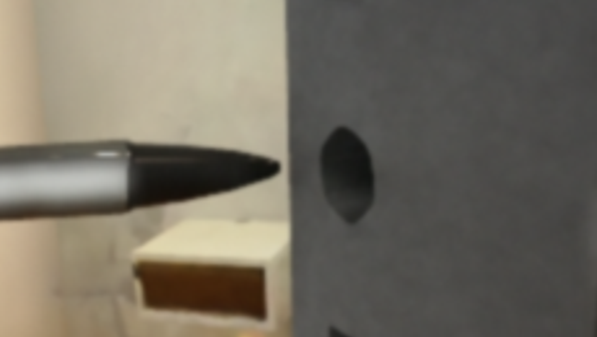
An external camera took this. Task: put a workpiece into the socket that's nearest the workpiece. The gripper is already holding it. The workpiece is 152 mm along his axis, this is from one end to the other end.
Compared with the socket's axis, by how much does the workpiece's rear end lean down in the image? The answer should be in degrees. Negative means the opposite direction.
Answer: -6.2
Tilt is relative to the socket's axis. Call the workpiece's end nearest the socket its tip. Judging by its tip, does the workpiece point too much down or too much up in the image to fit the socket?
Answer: down
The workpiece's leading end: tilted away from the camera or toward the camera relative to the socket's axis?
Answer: toward
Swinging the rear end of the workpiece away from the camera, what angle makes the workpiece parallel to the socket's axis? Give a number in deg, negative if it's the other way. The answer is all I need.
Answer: -13.5
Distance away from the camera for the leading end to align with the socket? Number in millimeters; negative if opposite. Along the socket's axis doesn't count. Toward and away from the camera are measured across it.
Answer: -0.5
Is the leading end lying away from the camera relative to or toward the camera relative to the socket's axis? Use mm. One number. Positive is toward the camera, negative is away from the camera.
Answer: -0.5
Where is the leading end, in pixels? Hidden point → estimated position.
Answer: (278, 167)
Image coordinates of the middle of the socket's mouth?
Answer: (345, 175)
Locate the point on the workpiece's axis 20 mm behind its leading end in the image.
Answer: (117, 175)
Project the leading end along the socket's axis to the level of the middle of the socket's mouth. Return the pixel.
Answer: (340, 157)
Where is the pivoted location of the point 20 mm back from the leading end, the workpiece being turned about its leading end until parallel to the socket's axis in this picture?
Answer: (126, 191)
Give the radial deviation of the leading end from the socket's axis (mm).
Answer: 2.4 mm
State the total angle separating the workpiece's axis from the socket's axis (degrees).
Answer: 14.9 degrees
